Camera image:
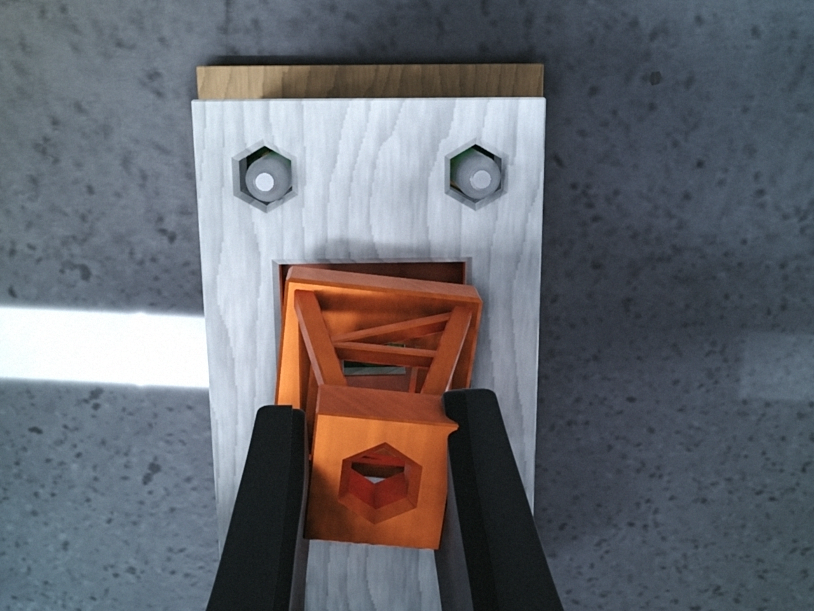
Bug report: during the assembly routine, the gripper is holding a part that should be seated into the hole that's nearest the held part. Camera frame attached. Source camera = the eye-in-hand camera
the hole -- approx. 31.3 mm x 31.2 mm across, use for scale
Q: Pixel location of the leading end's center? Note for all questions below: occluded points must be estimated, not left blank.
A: (373, 362)

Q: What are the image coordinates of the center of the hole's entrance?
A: (373, 354)

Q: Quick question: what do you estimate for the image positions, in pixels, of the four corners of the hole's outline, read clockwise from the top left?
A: (274, 262), (469, 259), (467, 440), (282, 444)

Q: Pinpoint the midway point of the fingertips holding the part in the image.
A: (376, 413)

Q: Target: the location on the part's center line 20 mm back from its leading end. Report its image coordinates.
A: (375, 412)

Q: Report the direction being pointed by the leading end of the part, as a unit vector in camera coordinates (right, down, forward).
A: [-0.06, -0.29, 0.95]

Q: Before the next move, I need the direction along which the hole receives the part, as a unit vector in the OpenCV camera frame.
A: [-0.04, -0.23, 0.97]

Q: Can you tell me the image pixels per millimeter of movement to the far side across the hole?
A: 5.7

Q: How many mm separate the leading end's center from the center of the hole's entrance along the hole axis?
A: 4.5 mm

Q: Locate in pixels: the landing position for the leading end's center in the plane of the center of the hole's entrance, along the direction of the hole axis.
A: (372, 354)

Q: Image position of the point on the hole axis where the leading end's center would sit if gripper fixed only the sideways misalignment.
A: (373, 362)

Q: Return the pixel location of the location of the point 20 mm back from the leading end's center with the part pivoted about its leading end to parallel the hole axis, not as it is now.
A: (373, 404)

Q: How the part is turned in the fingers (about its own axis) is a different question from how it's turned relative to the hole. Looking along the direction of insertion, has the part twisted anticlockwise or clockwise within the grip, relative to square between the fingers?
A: clockwise

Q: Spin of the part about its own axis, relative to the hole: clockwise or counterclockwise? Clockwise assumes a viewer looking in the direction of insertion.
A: Clockwise

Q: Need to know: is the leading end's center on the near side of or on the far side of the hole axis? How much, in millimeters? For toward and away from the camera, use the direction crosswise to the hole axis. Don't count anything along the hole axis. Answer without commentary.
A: 0.1 mm to the far side

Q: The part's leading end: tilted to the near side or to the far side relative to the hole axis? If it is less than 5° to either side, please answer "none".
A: none

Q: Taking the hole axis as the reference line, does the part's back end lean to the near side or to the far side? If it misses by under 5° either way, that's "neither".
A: neither

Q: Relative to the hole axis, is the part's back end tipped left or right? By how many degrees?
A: 1° right
